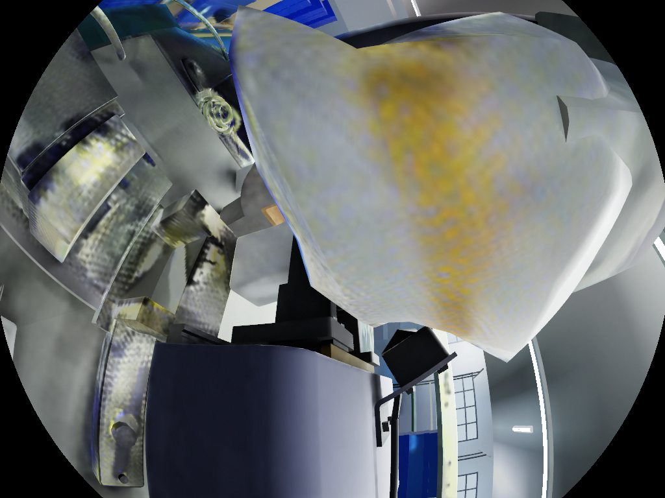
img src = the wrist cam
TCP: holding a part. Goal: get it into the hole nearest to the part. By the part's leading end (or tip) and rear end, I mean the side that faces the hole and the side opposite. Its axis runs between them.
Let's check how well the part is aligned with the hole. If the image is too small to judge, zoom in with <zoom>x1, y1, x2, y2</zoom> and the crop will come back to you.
<zoom>160, 120, 400, 360</zoom>
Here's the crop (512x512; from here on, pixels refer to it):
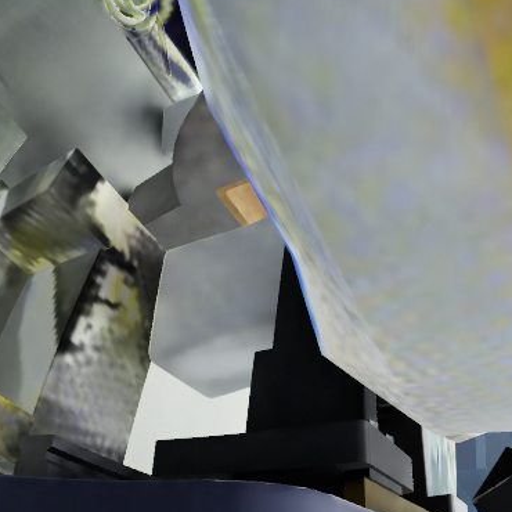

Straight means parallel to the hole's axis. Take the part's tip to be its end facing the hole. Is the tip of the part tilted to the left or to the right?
The tip is tilted to the left.

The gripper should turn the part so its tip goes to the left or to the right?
So the tip goes to the right.

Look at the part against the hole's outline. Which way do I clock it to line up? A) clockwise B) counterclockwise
B

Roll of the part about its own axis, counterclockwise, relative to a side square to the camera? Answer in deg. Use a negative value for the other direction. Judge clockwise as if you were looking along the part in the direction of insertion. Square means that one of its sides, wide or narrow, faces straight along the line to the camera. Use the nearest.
29

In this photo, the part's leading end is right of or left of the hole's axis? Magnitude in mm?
left, 14 mm
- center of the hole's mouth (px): (324, 199)
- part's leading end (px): (272, 246)
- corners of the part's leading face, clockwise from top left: (165, 247), (344, 180), (380, 246), (217, 297)
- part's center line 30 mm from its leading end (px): (270, 327)
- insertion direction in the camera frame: [0.05, -0.78, 0.63]
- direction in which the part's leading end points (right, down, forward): [-0.10, -0.79, 0.60]
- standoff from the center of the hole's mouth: 23 mm
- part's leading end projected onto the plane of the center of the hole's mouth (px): (283, 198)
